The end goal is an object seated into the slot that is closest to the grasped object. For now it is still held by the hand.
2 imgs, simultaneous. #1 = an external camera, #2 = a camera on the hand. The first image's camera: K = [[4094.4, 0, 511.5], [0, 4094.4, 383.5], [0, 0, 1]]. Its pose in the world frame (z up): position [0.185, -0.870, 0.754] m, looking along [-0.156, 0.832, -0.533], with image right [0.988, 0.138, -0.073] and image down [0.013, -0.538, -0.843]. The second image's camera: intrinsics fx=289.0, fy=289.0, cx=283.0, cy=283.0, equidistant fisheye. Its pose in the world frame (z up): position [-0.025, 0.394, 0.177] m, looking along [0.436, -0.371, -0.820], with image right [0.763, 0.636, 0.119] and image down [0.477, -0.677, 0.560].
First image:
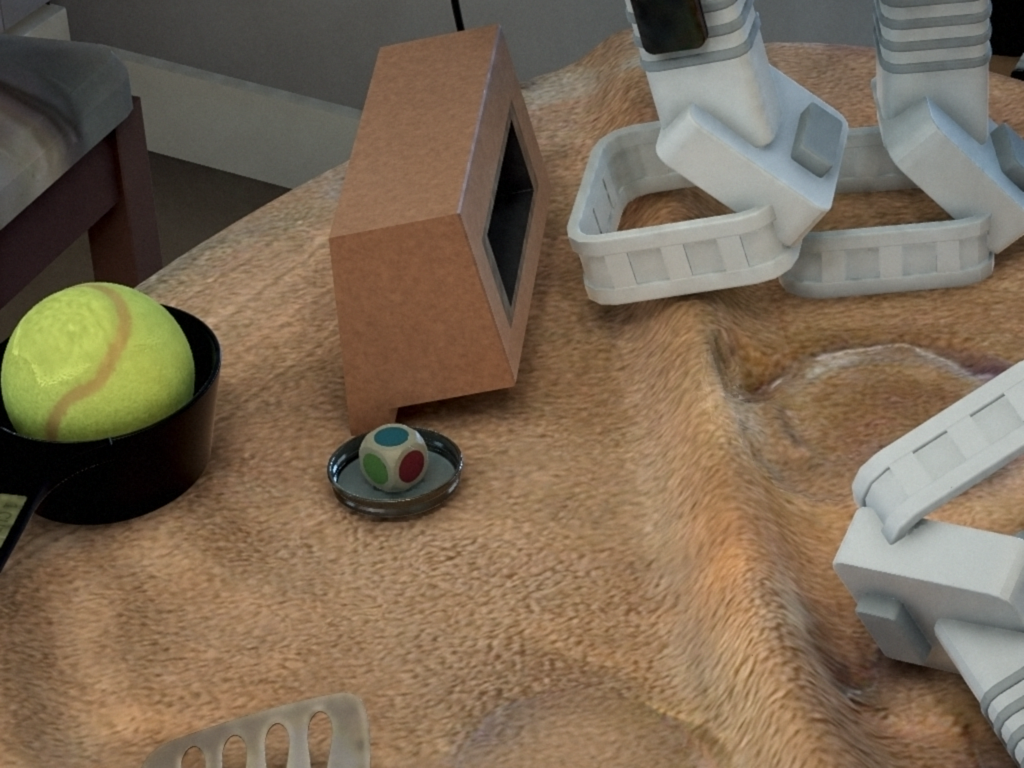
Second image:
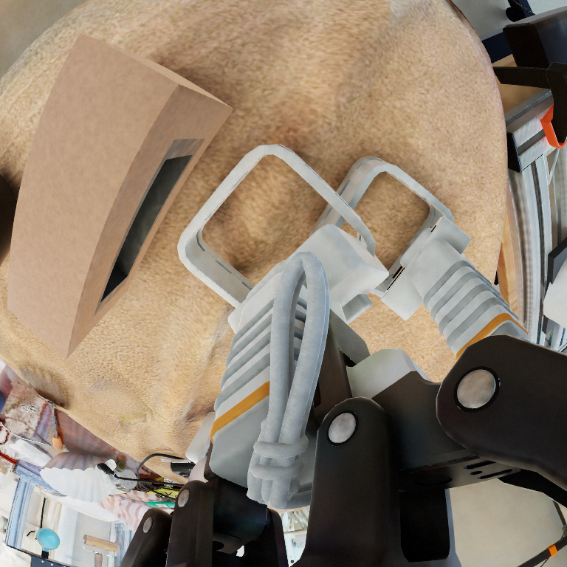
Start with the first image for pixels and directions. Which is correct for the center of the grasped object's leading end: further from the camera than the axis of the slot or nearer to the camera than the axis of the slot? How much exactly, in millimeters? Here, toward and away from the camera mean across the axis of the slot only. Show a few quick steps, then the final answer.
The first image: leading end at (589, 219), slot at (511, 211)
The second image: leading end at (218, 191), slot at (140, 230)
Let g be the gap along the axis, d the offset away from the first image's camera, and s the offset downward in the first image
s ≈ 7.5 mm
In the first image it looks 26.4 mm out along the axis: 0.97 g + 0.23 d = 26.4
In the second image it looks -37.6 mm across the axis (down is positive): -1.0 d - 0.05 s = -37.6
Solving: g = 18.4 mm, d = 37.2 mm
Answer: further, 37.2 mm
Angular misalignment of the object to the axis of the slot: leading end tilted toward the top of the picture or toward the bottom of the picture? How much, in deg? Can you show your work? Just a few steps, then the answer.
Leading end at (589, 219)
50 mm back along its center line: (726, 197)
If it were straight, that would be at (728, 192)
The difference has a component of 4.2 px toward the bottom of the picture
At about 2.89 px/mm, that's 4.2 / 2.89 = 1.5 mm
Its rear end leans asin(1.5 / 50) = 2° that way, so its leading end points toward the top of the picture
Answer: up, 2°
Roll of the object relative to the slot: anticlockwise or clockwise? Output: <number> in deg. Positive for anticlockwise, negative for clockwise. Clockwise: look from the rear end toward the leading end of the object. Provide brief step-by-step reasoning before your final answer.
Across its leading end, its midline runs from (578, 187) to (600, 250)
Matched to the slot, that would run from (578, 186) to (600, 251)
So it's rolled about 1° anticlockwise
Answer: 1
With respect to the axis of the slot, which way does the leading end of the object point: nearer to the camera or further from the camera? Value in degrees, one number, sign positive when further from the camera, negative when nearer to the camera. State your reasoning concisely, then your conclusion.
Leading end at (589, 219)
50 mm back along its center line: (726, 197)
If it were straight, that would be at (728, 192)
The difference has a component of 2.2 px nearer to the camera
At about 0.5 px/mm, that's 2.2 / 0.5 = 4.4 mm
Its rear end leans asin(4.4 / 50) = 5° that way, so its leading end points further from the camera
Answer: 5
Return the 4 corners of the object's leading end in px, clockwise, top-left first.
(593, 141), (614, 204), (585, 299), (563, 234)
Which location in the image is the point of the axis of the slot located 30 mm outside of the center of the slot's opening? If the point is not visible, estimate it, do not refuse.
(595, 195)
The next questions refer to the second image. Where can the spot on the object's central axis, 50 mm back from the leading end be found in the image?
(292, 256)
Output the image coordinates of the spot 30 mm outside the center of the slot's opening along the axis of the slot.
(192, 267)
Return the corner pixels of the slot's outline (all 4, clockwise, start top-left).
(165, 159), (193, 154), (127, 276), (100, 302)
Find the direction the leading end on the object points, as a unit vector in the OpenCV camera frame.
[-0.73, -0.62, -0.27]
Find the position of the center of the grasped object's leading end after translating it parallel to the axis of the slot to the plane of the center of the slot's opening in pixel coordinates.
(189, 170)
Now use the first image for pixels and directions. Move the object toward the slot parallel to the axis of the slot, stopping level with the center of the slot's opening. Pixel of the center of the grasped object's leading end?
(538, 228)
